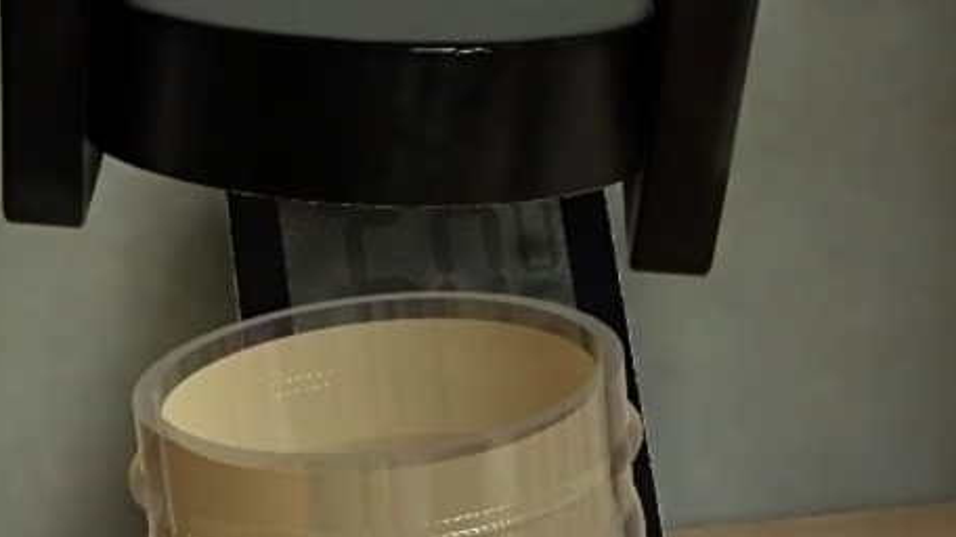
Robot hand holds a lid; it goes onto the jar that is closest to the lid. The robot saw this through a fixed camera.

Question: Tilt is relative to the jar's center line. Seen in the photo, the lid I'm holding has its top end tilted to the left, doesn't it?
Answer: No

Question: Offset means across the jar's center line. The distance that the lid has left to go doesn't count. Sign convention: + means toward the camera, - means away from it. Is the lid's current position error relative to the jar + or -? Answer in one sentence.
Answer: The error is +.

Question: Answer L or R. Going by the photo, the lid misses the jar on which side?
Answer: R

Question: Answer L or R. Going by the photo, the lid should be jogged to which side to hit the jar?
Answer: L
